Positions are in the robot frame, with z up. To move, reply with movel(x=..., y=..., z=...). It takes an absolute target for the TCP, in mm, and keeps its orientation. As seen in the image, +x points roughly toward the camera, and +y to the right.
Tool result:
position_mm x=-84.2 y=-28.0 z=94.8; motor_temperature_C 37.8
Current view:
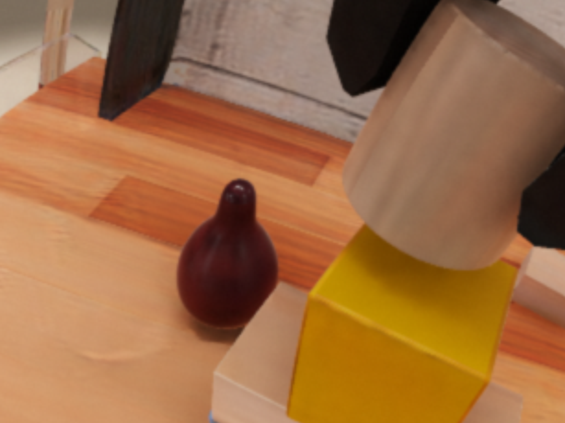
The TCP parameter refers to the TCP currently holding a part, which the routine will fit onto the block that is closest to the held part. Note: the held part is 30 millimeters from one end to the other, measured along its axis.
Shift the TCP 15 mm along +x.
movel(x=-69.2, y=-28.0, z=94.8)

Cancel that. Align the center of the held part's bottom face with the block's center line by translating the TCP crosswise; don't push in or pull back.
movel(x=-77.0, y=-22.0, z=94.8)
